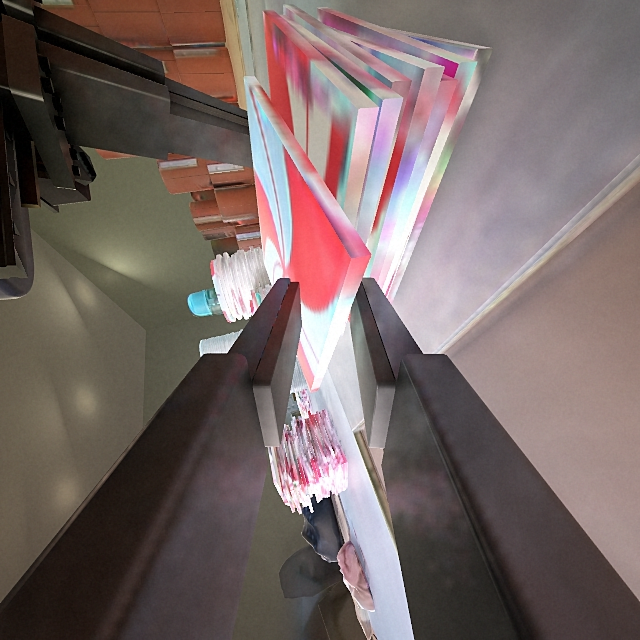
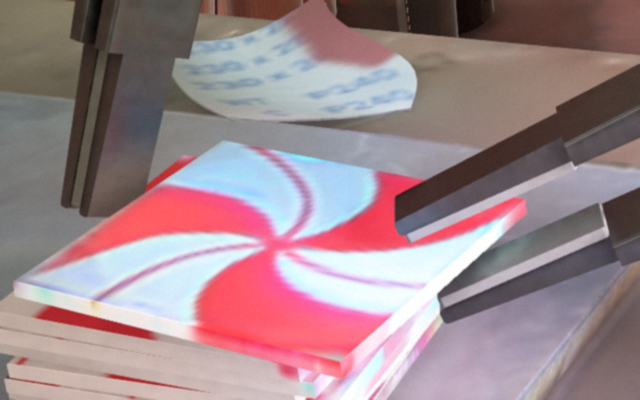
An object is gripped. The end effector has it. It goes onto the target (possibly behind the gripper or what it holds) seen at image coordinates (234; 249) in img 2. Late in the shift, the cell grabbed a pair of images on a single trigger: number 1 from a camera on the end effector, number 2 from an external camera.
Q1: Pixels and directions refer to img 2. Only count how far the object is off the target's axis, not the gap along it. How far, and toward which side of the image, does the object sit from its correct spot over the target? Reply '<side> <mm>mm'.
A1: right 11.1mm
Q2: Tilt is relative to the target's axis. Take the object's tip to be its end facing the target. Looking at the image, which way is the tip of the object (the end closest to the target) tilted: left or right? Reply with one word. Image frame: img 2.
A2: left
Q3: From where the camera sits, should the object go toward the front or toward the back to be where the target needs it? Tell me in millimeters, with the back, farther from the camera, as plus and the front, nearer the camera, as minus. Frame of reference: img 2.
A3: +25.7 mm
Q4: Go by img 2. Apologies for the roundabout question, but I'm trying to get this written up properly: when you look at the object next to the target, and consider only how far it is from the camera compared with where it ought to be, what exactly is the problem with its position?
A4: It's too close to the camera
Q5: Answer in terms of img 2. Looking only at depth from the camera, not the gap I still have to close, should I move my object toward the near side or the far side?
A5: Toward the far side.
